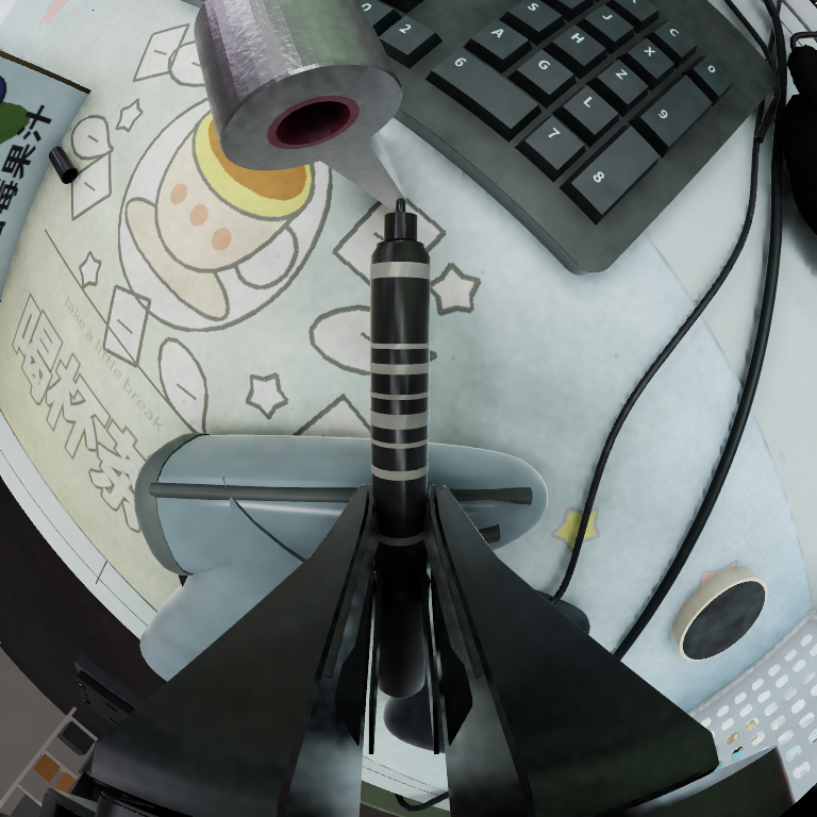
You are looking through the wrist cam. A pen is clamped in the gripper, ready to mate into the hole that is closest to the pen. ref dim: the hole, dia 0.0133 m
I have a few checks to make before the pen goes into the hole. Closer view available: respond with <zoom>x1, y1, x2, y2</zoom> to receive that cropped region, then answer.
<zoom>170, 20, 520, 370</zoom>
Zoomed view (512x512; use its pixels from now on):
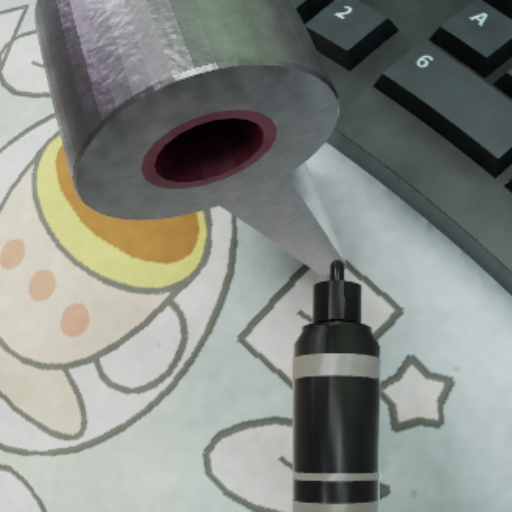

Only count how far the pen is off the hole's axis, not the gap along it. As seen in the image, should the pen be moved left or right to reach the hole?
Left

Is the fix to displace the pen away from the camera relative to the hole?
No

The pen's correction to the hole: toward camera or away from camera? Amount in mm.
Toward camera, 20 mm.

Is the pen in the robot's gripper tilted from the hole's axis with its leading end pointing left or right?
Right

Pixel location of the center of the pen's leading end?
(337, 259)

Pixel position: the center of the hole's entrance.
(209, 151)

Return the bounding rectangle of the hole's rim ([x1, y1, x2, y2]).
[155, 118, 263, 182]

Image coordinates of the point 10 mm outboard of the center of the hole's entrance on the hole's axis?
(234, 218)

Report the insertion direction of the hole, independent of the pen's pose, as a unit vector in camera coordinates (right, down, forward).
[-0.33, -0.92, -0.20]

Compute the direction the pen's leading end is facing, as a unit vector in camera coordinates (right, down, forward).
[0.01, -0.98, -0.21]

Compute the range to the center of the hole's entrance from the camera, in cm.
7.5 cm

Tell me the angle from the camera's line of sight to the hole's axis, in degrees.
58.9°

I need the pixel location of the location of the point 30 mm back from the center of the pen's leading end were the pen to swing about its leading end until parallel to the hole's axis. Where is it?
(406, 452)

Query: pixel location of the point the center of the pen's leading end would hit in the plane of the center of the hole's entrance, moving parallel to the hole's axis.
(308, 185)
